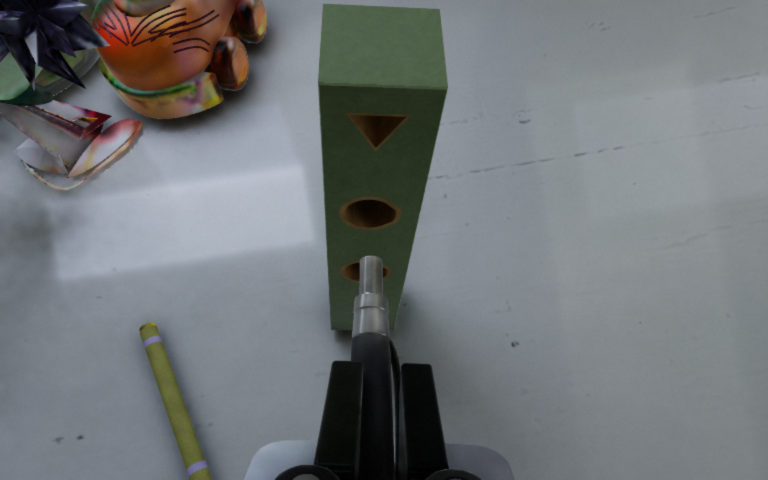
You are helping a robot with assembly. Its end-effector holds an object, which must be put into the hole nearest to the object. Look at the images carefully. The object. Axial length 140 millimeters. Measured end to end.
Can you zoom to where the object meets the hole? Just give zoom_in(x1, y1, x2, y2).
zoom_in(240, 70, 560, 390)
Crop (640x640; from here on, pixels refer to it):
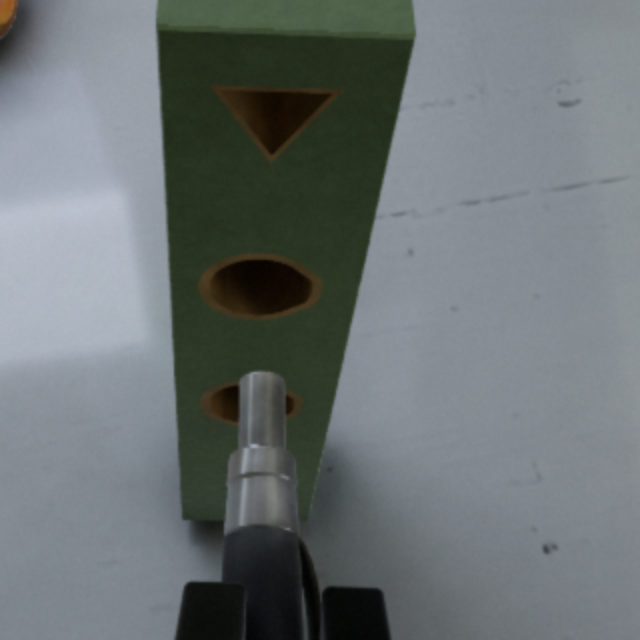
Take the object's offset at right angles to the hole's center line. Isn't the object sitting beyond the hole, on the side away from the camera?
No
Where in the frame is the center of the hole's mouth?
(261,288)
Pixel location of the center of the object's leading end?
(262,379)
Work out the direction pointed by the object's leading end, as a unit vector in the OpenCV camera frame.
[-0.01, -0.89, 0.46]
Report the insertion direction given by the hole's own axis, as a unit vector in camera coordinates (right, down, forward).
[-0.02, -0.86, 0.51]
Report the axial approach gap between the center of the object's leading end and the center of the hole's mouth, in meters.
0.0219
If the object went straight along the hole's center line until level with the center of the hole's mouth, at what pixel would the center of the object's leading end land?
(261,247)
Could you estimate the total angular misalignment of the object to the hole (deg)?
3
